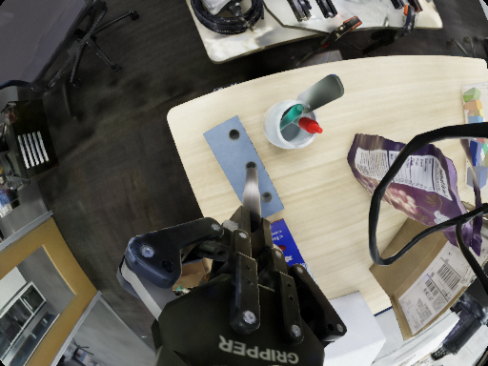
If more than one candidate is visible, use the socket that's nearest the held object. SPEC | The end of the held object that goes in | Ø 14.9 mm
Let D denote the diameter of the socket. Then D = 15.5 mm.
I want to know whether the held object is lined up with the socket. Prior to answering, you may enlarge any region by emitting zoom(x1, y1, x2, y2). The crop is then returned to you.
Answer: zoom(200, 120, 300, 220)
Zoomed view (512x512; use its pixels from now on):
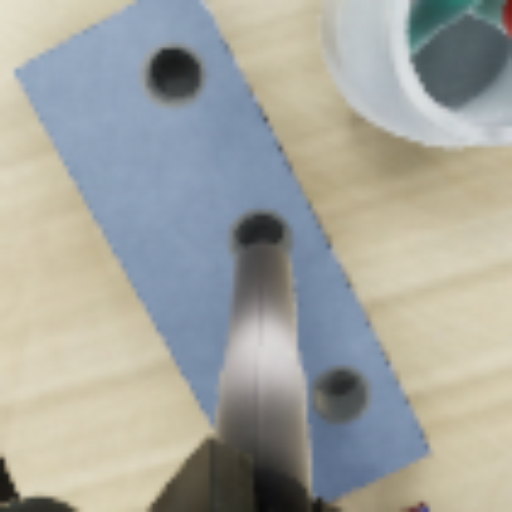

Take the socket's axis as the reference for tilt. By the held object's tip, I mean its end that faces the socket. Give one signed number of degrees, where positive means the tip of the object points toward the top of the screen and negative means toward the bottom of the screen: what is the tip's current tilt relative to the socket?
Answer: 7

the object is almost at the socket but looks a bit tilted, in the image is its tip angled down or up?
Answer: its tip is angled up.

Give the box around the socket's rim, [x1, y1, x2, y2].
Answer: [233, 213, 288, 267]

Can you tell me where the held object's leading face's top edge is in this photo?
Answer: (263, 240)

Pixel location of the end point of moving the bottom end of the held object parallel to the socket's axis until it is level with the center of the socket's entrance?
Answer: (260, 240)

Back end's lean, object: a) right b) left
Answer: b

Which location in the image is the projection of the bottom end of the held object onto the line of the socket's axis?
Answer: (264, 268)

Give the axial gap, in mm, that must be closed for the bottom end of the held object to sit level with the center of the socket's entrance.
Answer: Hard to tell from nearly end-on: about 19 to 50 mm. A side view would help.

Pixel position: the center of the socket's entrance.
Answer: (260, 240)

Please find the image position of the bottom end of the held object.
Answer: (263, 268)

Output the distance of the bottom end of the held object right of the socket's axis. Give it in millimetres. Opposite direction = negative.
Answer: -0.2

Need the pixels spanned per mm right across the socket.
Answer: 3.5

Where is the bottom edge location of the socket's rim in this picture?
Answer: (260, 267)

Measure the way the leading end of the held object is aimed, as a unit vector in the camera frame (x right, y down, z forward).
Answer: [0.04, -0.40, 0.92]
